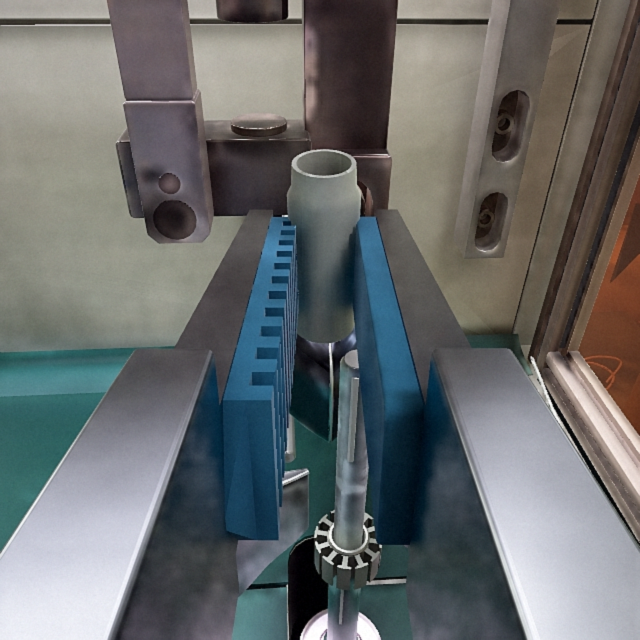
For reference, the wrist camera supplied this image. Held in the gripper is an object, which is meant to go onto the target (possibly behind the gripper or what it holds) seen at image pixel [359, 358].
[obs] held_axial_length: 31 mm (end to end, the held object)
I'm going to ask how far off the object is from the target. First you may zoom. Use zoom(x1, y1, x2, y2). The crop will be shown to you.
zoom(140, 120, 490, 470)
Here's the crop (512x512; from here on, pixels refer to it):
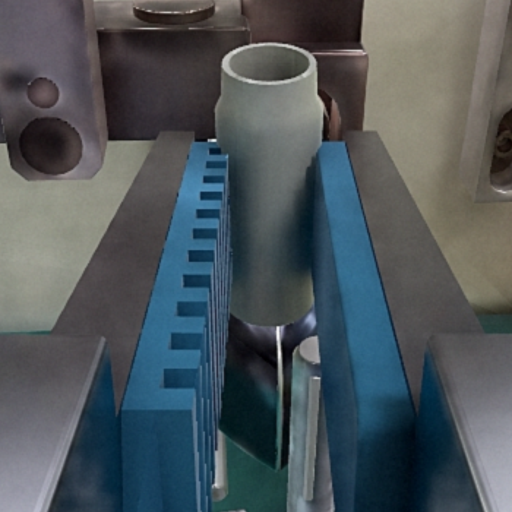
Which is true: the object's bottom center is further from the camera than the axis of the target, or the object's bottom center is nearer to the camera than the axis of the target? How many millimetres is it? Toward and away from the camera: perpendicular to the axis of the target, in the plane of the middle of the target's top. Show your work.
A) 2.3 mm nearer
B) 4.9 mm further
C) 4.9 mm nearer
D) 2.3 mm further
Bottom at (268, 298), target at (320, 349)
Gap along the axis ≈ 11.5 mm
Pushed straight on, it lands at (267, 370)
Its miss has a component of 23.8 px nearer to the camera
Scale that way ≈ 4.88 px/mm
Offset = 23.8 / 4.88 = 4.9 mm
So: C
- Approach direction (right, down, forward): [-0.01, 0.82, 0.58]
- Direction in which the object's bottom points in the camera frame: [0.00, 0.76, 0.65]
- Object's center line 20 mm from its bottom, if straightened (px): (271, 147)
